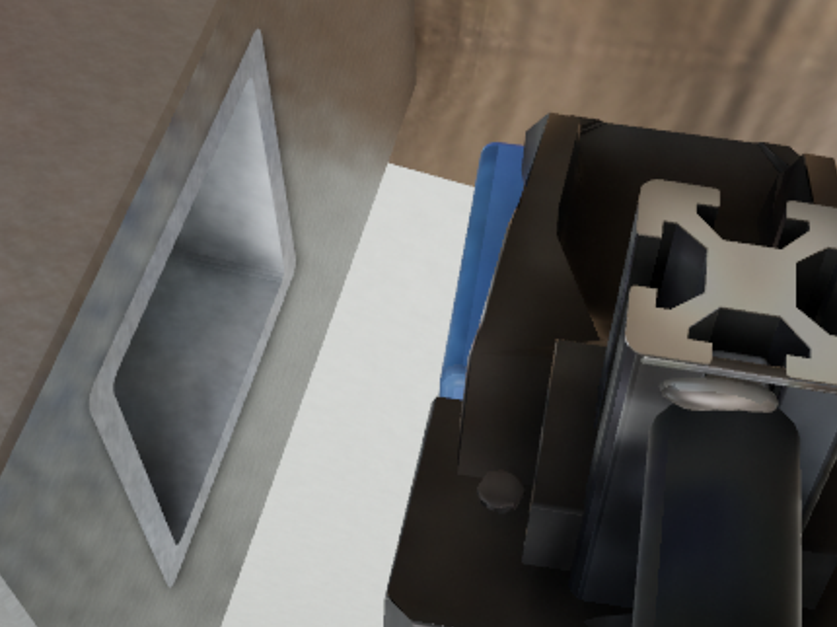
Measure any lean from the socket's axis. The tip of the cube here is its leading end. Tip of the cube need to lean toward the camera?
No
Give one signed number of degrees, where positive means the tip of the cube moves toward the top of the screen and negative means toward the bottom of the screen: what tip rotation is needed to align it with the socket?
5
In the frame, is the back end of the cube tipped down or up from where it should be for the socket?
up
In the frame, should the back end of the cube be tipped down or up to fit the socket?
down
